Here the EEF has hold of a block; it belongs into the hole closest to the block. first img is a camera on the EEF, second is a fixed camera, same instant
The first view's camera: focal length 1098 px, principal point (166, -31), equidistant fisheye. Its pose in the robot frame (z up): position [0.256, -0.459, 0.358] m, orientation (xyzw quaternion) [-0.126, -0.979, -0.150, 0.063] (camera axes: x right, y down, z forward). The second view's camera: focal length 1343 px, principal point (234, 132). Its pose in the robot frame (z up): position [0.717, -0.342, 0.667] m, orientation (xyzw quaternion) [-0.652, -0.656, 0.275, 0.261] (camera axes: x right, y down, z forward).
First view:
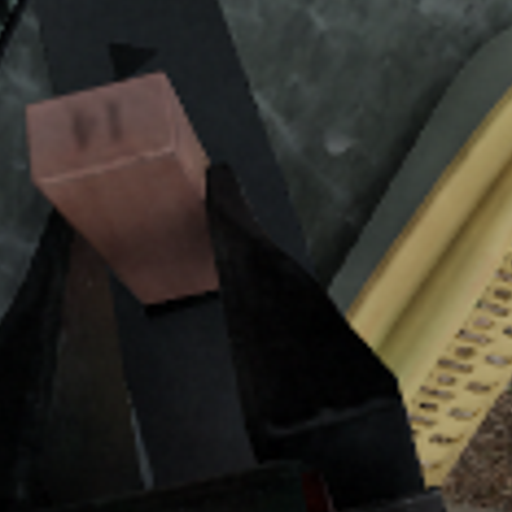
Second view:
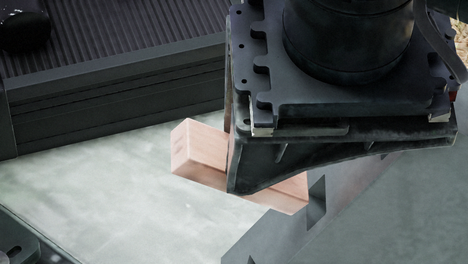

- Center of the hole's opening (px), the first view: (191, 271)
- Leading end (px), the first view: (191, 263)
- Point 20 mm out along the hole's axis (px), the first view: (183, 236)
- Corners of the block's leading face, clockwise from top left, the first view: (132, 244), (239, 219), (252, 282), (142, 307)
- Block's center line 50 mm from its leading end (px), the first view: (136, 182)
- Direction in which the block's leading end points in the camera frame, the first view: [0.22, 0.54, 0.81]
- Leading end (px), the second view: (299, 189)
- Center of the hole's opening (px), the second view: (315, 202)
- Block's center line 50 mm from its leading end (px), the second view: (220, 160)
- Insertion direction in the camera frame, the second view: [0.85, 0.38, 0.37]
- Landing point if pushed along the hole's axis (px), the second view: (319, 198)
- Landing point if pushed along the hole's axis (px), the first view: (196, 285)
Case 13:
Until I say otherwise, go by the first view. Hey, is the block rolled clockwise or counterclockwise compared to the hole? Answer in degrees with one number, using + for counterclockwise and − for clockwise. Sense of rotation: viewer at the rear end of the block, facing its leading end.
-6
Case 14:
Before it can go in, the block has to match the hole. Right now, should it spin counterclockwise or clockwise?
counterclockwise
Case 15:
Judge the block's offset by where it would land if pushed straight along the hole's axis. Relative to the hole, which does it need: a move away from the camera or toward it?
away
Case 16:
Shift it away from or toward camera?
Away
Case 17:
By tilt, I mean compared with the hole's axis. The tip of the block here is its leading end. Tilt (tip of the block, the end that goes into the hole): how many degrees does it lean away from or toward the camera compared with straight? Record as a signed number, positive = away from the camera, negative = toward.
4°
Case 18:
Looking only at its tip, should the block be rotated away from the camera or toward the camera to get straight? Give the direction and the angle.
Toward the camera, 4°
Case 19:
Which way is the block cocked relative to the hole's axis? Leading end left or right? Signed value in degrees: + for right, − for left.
8
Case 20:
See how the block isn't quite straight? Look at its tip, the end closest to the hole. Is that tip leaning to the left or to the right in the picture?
Right
